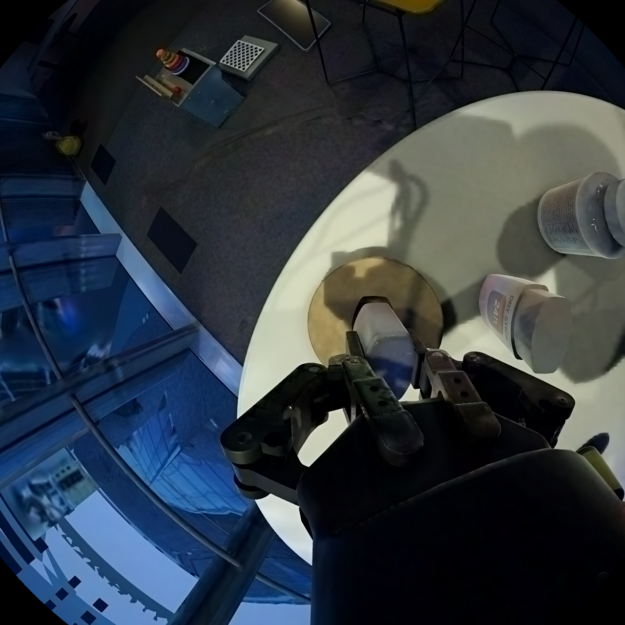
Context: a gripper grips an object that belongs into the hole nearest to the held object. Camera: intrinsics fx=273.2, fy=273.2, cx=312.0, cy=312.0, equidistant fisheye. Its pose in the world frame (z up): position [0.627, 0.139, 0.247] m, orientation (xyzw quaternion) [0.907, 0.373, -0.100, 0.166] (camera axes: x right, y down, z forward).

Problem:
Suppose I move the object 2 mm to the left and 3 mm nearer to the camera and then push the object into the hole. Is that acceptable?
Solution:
Not yet. That move goes the wrong way. Swing the object's rear end 19° to the left and 7° nearer to the camera, pivoting on its leading end. Shift the object 2 mm to the left and 3 mm further from the camera. Then slide it straight in.

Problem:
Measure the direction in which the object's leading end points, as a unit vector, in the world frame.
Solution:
[-0.34, -0.06, -0.94]

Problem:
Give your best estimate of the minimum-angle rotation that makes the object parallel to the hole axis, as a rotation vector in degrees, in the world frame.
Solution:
[4, -20, 0]

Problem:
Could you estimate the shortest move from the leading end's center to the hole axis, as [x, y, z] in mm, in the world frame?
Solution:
[0.3, -3.6, 0.0]

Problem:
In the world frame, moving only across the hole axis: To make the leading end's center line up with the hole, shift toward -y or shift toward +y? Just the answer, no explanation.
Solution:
-y

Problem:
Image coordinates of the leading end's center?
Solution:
(374, 334)

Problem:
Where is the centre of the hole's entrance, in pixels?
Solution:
(373, 328)

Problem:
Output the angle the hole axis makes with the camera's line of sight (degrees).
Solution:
17

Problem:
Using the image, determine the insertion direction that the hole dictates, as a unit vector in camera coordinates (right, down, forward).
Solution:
[0.31, -0.23, 0.92]

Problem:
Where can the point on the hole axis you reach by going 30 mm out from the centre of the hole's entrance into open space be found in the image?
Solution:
(369, 341)

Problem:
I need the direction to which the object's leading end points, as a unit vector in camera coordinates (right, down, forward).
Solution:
[0.01, -0.41, 0.91]

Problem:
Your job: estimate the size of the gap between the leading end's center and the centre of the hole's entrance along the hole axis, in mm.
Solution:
23

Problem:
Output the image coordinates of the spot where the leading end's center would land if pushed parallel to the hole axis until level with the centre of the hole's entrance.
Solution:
(377, 325)

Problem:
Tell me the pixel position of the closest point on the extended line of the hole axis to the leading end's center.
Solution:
(370, 338)

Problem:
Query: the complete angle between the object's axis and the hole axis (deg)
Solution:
20

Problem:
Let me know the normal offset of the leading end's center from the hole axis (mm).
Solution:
4
